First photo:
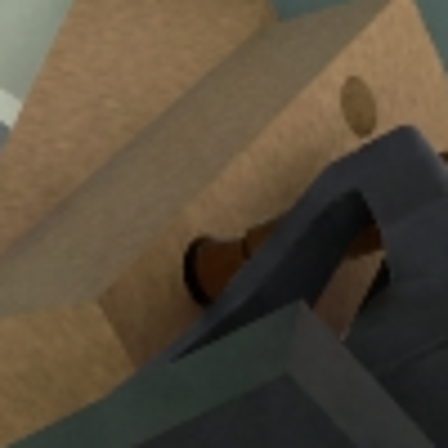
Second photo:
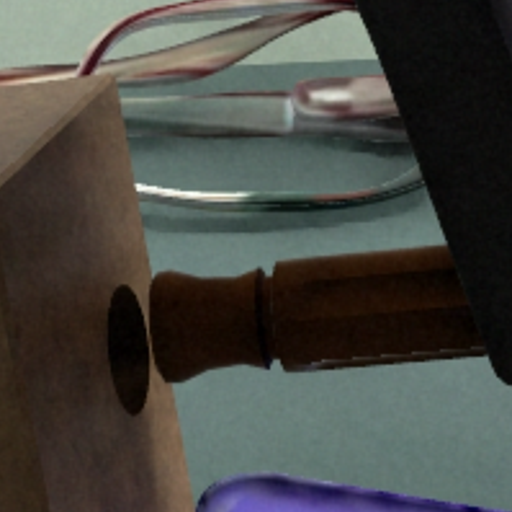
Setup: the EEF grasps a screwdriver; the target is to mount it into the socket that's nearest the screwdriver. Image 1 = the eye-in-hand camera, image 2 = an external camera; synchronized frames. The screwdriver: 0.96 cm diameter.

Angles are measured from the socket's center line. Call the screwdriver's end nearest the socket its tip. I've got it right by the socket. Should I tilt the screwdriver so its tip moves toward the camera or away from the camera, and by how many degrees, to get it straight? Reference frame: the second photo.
Tip away from the camera, 7°
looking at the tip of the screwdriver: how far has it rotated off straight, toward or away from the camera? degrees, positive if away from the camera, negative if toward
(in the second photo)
-7°
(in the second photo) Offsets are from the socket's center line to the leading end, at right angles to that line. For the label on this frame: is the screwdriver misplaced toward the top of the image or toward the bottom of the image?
Top
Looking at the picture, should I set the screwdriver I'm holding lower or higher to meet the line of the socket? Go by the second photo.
lower
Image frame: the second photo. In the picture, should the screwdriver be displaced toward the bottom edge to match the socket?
Yes
